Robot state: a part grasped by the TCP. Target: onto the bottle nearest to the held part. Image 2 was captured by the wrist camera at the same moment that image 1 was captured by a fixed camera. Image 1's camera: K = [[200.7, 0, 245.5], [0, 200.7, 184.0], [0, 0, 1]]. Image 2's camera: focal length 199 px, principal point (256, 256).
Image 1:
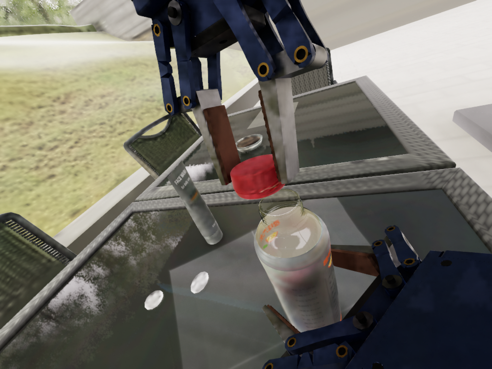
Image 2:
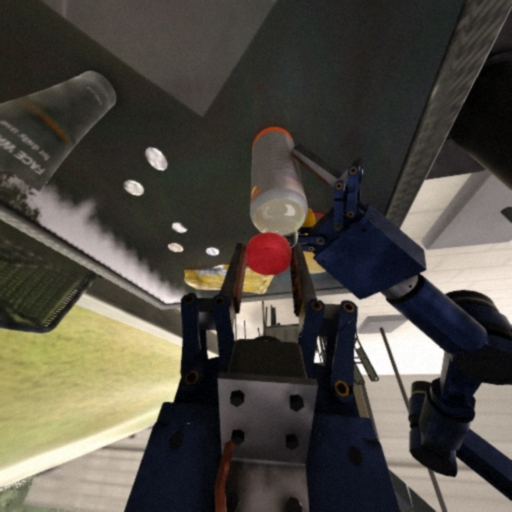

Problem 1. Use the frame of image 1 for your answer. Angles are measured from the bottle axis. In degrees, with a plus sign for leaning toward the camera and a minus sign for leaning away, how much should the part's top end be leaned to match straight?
+8°

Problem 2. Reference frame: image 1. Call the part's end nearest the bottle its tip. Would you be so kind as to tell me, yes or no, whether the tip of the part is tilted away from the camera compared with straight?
No

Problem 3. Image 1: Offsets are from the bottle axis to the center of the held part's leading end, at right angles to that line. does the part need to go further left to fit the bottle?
no

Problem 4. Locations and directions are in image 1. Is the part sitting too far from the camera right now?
Yes

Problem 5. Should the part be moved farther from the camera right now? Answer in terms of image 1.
No

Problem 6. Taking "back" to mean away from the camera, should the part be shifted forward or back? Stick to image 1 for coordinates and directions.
forward
